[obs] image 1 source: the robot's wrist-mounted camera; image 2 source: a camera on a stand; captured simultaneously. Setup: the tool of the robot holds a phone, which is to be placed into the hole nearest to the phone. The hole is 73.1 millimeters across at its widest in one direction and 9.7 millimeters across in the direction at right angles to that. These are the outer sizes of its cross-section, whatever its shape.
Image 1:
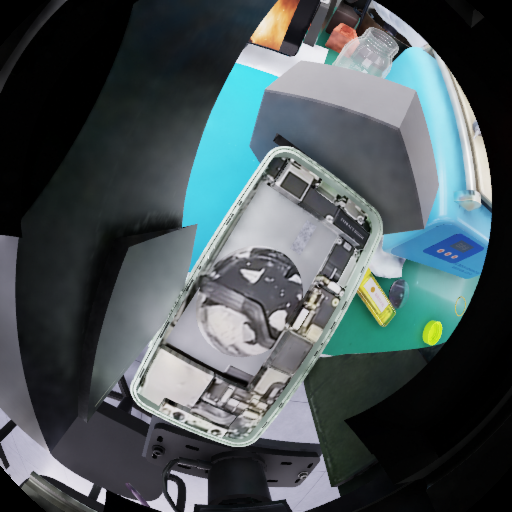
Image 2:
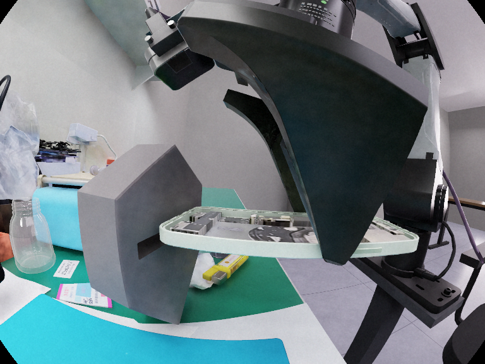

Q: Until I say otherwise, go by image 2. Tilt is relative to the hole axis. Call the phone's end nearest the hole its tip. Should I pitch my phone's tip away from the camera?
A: Yes.
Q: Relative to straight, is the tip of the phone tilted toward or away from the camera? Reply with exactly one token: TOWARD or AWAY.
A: TOWARD
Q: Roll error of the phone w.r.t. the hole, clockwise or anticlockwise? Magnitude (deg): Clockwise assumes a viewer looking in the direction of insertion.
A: 0 degrees
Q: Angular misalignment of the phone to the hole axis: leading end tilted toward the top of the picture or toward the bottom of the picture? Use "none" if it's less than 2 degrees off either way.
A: Down
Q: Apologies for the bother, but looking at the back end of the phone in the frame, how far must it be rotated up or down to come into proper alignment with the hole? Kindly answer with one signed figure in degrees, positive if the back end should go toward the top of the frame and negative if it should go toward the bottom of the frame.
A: -2°
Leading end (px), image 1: (336, 181)
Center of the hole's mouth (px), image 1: (328, 178)
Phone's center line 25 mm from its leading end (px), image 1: (315, 221)
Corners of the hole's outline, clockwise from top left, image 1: (276, 132), (379, 219), (369, 221), (272, 141)
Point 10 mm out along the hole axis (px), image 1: (319, 191)
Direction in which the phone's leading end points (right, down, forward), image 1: [0.52, -0.85, 0.10]
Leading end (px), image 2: (179, 219)
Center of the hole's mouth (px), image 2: (172, 232)
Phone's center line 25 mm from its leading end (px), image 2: (216, 223)
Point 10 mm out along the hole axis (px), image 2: (185, 235)
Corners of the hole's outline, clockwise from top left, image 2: (137, 243), (195, 214), (195, 226), (138, 260)
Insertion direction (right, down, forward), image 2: [-0.98, -0.08, 0.19]
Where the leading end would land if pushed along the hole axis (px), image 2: (174, 218)
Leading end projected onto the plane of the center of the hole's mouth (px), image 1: (340, 176)
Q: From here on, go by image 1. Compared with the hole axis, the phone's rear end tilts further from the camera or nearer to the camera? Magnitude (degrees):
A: 0 degrees
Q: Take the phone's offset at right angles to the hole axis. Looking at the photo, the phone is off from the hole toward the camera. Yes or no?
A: Yes
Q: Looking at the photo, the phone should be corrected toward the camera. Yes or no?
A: No
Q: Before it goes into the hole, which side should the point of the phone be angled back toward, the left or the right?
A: It should be angled back toward the right.
